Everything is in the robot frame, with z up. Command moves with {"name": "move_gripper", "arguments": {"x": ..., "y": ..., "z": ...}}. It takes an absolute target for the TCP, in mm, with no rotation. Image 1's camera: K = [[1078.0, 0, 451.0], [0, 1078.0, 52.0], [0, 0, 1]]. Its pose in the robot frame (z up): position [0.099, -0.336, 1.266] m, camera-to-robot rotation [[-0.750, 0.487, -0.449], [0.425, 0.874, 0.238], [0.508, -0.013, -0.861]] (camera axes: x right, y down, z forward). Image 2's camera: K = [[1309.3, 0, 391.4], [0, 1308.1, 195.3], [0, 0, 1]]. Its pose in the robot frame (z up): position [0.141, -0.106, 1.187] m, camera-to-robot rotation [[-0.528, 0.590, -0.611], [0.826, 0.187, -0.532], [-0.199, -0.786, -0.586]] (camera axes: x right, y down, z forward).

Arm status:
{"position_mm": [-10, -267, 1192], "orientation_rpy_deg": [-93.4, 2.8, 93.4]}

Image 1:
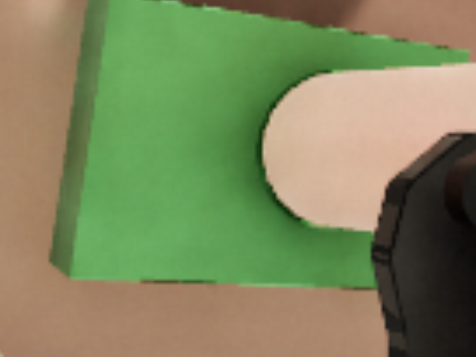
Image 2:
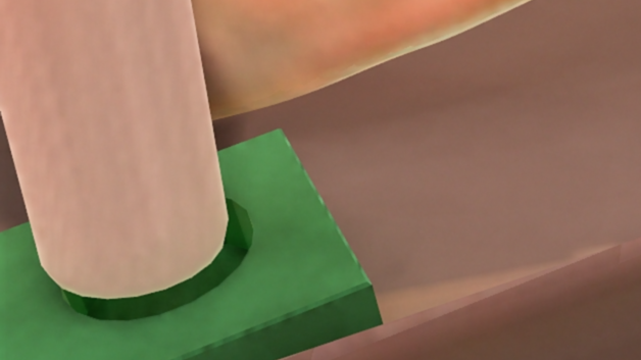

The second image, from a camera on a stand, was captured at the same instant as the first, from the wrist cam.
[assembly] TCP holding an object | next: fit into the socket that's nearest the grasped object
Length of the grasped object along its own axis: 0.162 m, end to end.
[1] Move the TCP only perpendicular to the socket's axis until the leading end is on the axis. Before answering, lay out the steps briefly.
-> Now at [-10, -267, 1192]
Move by [-2, 2, 0]
x: -10 - 2 = -12
y: -267 + 2 = -265
z: 1192 + 0 = 1192
=> {"name": "move_gripper", "arguments": {"x": -12, "y": -265, "z": 1192}}
